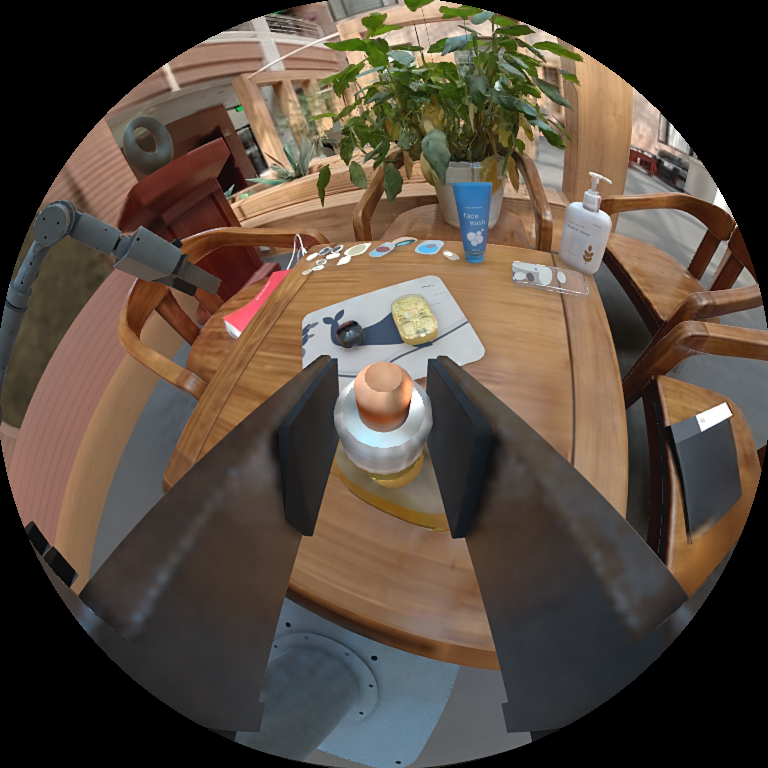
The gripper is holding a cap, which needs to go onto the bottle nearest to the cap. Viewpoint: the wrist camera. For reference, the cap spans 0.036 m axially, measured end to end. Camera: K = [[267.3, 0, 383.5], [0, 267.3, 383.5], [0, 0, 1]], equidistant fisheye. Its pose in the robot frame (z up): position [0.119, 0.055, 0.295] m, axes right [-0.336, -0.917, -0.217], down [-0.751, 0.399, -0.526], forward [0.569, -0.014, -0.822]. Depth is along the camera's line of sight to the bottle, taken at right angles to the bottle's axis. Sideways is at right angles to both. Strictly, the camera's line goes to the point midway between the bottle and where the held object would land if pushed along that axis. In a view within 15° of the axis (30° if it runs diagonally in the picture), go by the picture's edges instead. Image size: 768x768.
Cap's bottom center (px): x=383, y=433
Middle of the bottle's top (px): x=387, y=448
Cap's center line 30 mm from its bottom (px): x=383, y=389
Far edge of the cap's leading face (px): x=364, y=400
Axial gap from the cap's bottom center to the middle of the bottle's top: 0.0059 m
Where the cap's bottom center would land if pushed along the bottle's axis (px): x=386, y=438

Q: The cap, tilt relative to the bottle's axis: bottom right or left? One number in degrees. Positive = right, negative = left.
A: -11

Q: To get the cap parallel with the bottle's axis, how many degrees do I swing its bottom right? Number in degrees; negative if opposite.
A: 11

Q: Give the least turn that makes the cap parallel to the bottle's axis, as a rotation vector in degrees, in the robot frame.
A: [-12, 4, 0]

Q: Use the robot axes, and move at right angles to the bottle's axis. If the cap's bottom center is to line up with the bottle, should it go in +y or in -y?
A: +y

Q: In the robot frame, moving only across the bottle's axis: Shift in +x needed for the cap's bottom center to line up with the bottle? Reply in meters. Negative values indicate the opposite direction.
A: -0.0037

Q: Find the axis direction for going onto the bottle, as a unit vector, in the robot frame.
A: [0.00, 0.00, -1.00]

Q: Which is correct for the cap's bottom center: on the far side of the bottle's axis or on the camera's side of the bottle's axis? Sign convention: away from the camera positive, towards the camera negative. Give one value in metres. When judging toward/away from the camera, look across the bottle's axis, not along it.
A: 0.0034
